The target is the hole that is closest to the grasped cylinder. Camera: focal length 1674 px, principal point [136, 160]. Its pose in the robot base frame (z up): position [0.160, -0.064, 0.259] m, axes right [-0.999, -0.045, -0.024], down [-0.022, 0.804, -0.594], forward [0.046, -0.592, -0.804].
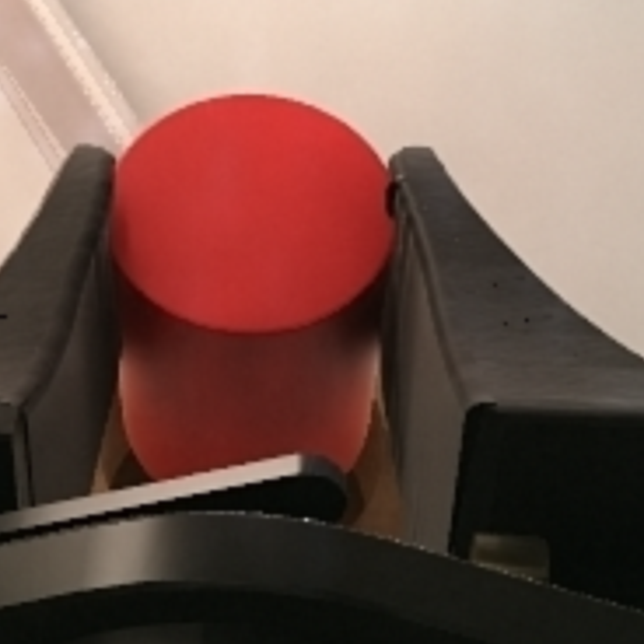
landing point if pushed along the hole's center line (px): [245, 412]

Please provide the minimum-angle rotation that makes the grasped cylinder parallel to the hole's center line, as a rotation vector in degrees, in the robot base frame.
[0, -1, 0]
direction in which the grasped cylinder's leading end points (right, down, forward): [0.04, 0.60, 0.80]

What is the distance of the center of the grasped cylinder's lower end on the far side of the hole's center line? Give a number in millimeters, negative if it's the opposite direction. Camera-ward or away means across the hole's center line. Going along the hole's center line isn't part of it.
+4

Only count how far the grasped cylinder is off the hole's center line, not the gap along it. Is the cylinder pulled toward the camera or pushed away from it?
pushed
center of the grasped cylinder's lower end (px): [245, 405]
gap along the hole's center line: 2 mm

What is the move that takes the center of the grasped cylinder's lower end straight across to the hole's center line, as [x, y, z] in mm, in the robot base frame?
[0.7, 3.6, 0.0]
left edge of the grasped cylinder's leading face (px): [123, 398]
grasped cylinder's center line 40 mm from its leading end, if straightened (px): [255, 250]
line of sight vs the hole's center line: 27.2°

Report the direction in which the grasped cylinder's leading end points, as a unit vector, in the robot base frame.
[-0.02, 0.01, -1.00]
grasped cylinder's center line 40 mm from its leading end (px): [249, 248]
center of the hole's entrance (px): [240, 434]
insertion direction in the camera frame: [0.02, 0.59, 0.80]

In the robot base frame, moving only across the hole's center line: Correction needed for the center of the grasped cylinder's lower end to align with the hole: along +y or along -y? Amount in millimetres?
+y, 4 mm

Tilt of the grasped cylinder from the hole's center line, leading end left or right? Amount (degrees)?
right, 1.1°
